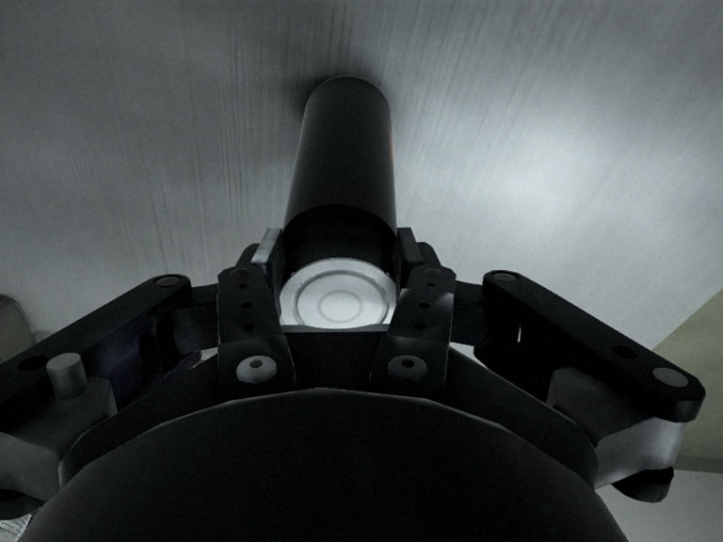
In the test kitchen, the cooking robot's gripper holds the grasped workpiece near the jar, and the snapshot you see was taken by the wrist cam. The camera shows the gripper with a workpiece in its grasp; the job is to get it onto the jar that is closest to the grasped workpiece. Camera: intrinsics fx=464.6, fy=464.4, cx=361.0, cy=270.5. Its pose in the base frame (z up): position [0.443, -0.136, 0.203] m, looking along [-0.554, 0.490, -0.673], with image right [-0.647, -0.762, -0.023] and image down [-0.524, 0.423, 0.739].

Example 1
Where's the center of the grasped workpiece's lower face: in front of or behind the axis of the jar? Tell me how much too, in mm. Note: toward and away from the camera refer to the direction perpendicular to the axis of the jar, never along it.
behind, 10.2 mm
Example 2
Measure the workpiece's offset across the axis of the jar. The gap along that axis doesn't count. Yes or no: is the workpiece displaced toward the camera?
No
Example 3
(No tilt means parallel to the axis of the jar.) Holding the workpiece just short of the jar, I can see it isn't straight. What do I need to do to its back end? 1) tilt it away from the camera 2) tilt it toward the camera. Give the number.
1
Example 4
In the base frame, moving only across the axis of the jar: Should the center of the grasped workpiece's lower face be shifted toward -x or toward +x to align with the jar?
+x
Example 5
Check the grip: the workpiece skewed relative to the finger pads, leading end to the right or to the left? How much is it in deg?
left, 1 degree
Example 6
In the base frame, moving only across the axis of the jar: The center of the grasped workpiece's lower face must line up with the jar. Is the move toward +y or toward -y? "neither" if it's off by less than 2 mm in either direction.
-y
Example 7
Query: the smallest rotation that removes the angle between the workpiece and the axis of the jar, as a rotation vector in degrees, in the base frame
[-8, -4, 0]
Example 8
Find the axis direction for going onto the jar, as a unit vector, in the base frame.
[0.00, 0.00, -1.00]
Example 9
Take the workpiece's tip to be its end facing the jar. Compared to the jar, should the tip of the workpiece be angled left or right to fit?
Right.
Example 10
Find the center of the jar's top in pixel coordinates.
x=339, y=250
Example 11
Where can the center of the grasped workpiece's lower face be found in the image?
x=340, y=282
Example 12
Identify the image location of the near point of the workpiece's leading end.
x=343, y=234
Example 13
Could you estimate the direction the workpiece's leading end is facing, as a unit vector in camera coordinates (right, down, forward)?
[-0.04, -0.64, 0.77]
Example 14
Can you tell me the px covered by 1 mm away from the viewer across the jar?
2.0
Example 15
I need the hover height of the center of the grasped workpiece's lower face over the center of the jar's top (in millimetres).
5.4 mm
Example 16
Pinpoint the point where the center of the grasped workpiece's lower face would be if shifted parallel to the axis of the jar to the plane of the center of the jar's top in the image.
x=340, y=270
